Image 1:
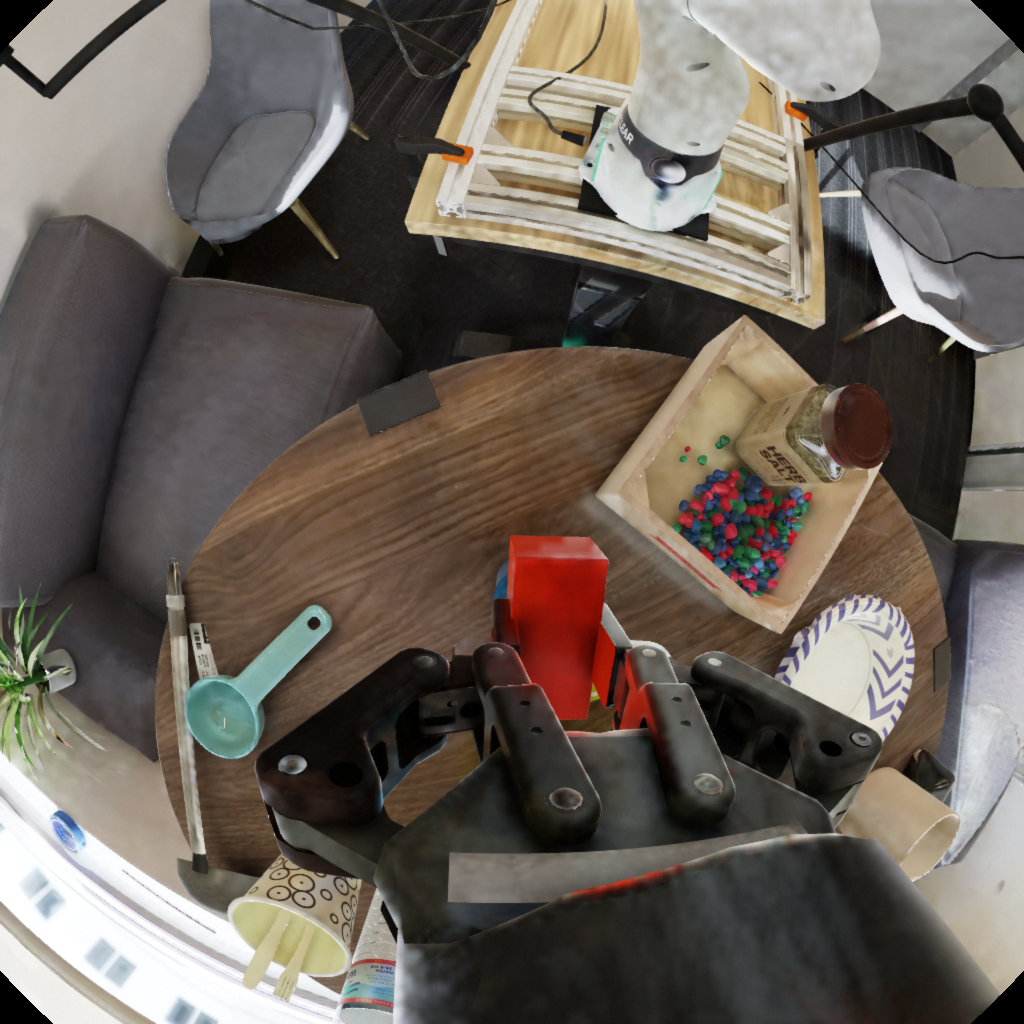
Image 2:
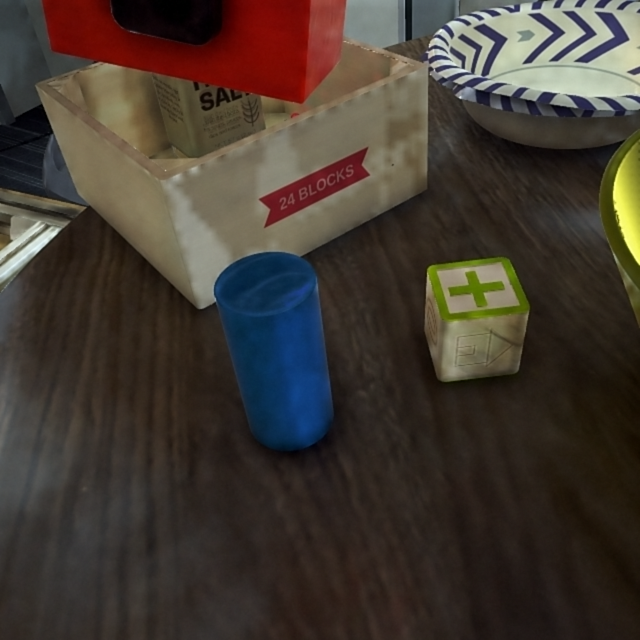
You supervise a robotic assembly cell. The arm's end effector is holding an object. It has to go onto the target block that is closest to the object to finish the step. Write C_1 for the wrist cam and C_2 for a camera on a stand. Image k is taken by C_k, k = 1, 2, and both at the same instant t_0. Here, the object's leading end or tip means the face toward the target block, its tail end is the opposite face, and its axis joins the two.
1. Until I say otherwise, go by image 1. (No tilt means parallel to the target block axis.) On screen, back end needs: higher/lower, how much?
Higher, 9.5°

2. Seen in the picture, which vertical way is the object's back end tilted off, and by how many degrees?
Down, 9.5°

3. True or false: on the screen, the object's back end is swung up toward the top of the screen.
False

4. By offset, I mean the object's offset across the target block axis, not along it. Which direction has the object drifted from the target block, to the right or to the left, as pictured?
It has drifted to the right.

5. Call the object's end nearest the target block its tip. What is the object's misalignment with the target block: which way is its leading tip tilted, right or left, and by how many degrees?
Left, 3.9 degrees

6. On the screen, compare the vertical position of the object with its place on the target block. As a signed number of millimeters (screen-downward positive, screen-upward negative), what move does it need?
+8.4 mm
